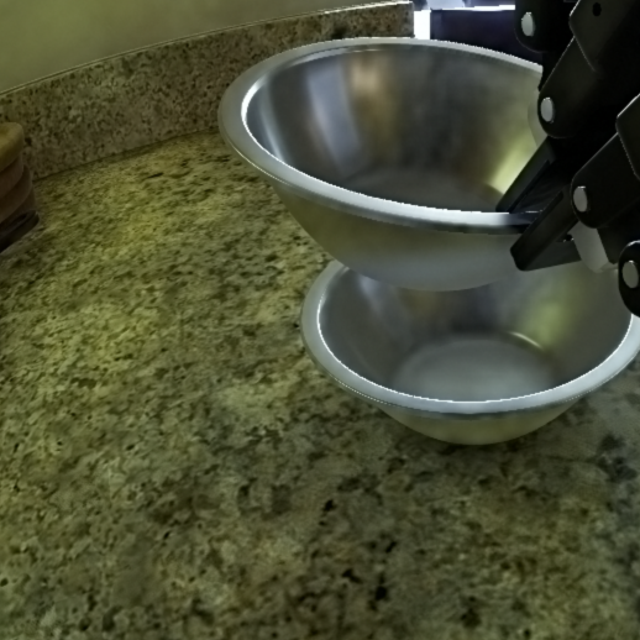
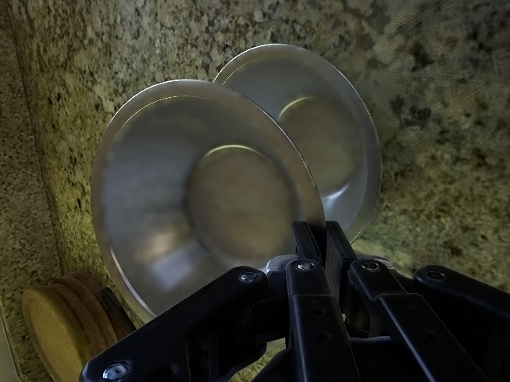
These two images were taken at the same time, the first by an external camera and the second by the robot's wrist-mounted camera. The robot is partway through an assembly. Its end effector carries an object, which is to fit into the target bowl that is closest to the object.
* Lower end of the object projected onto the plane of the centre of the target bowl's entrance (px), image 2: [273, 190]
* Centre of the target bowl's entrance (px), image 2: [274, 161]
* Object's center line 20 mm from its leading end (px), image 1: [429, 179]
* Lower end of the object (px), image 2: [239, 205]
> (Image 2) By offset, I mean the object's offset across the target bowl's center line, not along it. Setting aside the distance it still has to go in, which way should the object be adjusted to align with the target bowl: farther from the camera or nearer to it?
Nearer
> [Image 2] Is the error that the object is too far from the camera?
Yes
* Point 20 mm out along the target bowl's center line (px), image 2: [254, 168]
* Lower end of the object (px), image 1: [422, 227]
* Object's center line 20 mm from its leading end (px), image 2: [220, 214]
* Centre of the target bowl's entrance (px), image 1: [474, 293]
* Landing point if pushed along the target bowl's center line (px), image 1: [427, 305]
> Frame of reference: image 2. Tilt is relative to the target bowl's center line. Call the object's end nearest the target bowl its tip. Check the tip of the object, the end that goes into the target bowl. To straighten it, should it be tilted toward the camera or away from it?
Toward the camera
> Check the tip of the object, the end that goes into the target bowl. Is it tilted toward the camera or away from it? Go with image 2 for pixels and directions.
Away from it
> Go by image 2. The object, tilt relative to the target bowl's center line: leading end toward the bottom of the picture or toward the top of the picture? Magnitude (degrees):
1 degree down
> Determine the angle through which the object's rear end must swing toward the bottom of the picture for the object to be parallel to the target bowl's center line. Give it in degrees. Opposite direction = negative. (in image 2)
1
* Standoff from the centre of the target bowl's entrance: 34.3 mm
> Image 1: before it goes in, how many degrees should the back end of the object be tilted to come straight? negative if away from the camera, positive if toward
-7°
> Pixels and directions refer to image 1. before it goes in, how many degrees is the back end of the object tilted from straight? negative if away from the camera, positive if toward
+7°
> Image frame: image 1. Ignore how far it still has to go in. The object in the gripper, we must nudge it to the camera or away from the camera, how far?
Away from the camera, 7.1 mm.
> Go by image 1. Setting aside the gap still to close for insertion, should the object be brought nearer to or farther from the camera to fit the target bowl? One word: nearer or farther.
farther
